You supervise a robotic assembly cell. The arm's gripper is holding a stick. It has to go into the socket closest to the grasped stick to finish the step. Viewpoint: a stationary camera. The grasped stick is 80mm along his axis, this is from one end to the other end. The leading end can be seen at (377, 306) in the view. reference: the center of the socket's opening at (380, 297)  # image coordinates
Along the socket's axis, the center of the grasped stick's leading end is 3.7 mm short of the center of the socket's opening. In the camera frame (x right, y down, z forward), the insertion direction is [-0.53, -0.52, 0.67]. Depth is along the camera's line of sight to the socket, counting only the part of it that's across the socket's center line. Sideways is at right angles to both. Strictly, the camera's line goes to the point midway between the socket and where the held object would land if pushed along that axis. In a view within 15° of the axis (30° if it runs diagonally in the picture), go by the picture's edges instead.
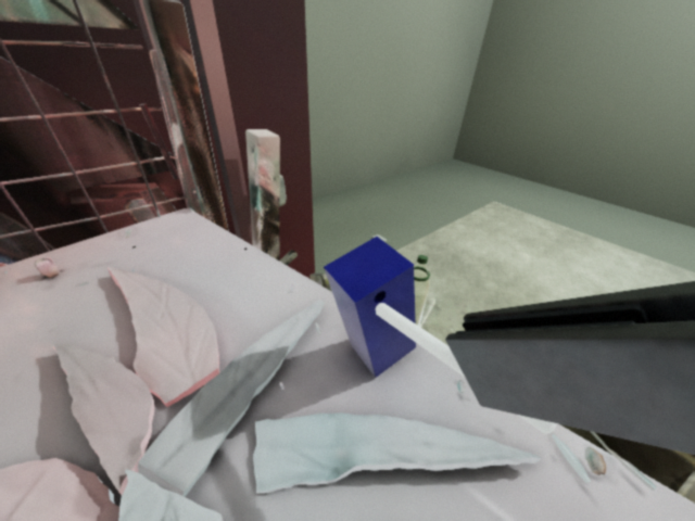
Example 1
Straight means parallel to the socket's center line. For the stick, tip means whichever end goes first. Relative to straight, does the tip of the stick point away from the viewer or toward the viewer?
toward
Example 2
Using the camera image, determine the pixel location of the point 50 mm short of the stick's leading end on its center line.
(472, 371)
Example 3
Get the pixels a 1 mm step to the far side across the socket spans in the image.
1.1
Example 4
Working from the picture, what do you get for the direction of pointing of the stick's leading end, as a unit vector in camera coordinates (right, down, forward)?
[-0.71, -0.44, 0.54]
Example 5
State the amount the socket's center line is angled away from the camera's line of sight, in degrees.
58°
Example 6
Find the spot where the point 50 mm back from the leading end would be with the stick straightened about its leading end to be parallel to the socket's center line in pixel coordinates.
(455, 388)
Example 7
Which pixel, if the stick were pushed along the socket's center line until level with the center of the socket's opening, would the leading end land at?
(373, 302)
